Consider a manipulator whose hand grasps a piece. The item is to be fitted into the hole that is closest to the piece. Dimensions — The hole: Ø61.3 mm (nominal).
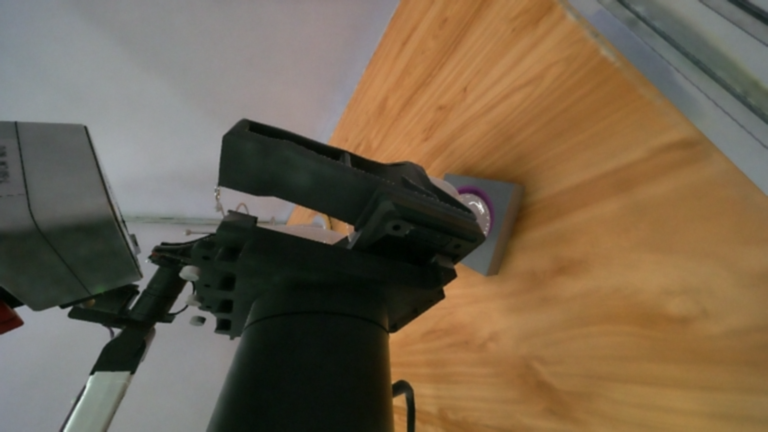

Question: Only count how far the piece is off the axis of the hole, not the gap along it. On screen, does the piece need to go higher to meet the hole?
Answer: Yes
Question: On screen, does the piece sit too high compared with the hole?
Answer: No
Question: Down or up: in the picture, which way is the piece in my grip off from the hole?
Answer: down
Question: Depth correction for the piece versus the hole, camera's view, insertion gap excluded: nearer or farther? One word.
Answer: farther
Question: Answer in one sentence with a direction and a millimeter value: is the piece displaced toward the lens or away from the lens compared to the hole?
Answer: It is displaced 12.3 mm toward the lens.
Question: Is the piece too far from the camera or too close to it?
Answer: Too close to the camera, by 12.3 mm.
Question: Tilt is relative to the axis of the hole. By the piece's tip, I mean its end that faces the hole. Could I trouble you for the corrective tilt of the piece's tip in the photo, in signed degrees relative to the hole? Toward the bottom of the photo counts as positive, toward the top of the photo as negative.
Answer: -3°
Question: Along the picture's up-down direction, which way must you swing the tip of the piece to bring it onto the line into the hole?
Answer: Upward
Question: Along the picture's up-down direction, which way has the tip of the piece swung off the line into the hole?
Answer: Downward
